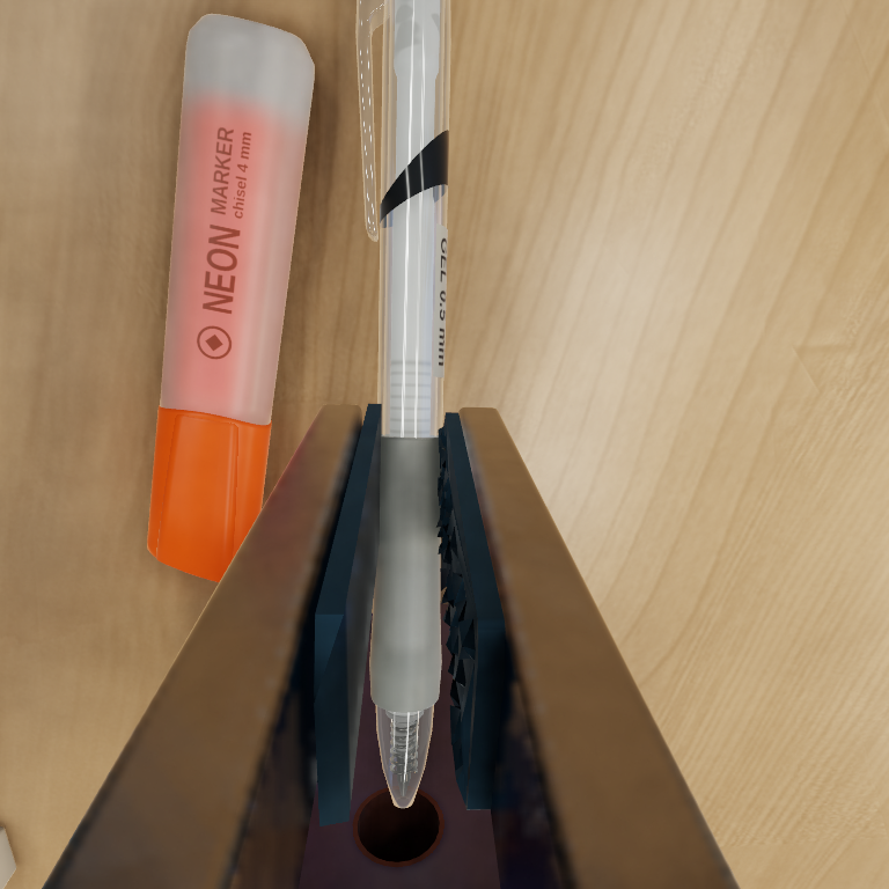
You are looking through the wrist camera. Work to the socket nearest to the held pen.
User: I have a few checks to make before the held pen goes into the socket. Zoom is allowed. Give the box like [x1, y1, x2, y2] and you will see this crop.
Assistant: [210, 529, 570, 889]
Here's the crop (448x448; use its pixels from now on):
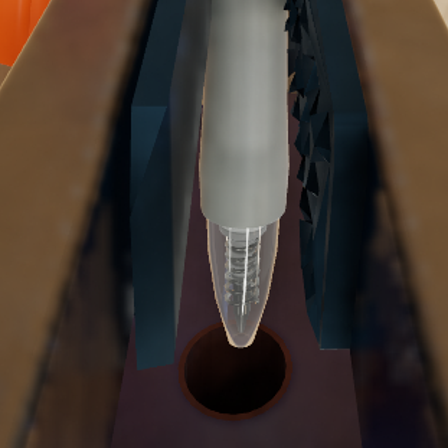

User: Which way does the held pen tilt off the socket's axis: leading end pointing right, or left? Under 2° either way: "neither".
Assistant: neither

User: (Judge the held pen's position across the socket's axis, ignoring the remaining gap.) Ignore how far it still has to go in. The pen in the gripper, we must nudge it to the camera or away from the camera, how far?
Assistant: To the camera, 2.1 mm.

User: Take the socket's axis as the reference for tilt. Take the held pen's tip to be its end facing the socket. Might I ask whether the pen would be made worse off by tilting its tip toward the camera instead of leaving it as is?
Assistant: Yes

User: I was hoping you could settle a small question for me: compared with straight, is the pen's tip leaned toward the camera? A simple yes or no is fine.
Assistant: Yes

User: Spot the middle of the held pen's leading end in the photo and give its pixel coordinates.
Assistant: [241, 339]

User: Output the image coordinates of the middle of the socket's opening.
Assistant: [235, 366]

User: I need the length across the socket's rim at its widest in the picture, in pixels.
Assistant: 103 px

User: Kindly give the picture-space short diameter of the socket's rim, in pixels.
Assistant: 90 px

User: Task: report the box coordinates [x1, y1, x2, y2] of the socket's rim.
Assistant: [184, 324, 286, 414]

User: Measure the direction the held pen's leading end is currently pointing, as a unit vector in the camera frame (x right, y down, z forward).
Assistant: [-0.02, 1.00, 0.07]

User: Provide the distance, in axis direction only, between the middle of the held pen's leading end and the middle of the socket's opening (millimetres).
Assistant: 2.1 mm

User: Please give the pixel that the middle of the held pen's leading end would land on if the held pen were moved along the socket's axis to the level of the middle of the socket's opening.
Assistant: [240, 352]
